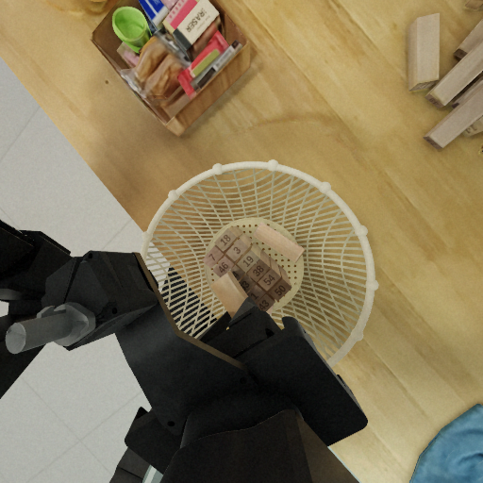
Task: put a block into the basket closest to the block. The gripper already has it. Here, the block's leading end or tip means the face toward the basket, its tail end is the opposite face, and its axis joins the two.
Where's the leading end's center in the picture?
[240, 303]

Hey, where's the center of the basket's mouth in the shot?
[248, 284]

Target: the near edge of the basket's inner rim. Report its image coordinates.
[279, 168]

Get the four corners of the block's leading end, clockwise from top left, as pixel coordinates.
[214, 282], [230, 270], [268, 326], [250, 337]

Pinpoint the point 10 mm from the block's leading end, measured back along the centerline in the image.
[238, 306]

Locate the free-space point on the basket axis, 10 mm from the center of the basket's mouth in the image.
[247, 288]

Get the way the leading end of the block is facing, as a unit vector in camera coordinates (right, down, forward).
[0.17, 0.00, 0.98]

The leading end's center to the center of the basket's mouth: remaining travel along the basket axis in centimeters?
Can't tell exactly from this far: probably 0 to 1.5 cm. A closer look would help.

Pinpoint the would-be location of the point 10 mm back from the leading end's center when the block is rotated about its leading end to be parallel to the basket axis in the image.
[239, 308]

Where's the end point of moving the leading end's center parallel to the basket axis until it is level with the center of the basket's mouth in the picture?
[241, 300]

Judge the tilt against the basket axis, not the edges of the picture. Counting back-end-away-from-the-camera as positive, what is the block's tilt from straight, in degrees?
-6 degrees

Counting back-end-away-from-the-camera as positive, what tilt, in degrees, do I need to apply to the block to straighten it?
6 degrees

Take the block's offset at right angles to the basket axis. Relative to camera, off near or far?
Far

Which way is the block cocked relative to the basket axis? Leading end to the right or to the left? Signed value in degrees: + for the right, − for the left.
5

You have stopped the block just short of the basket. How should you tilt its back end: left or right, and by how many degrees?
Right, 5°
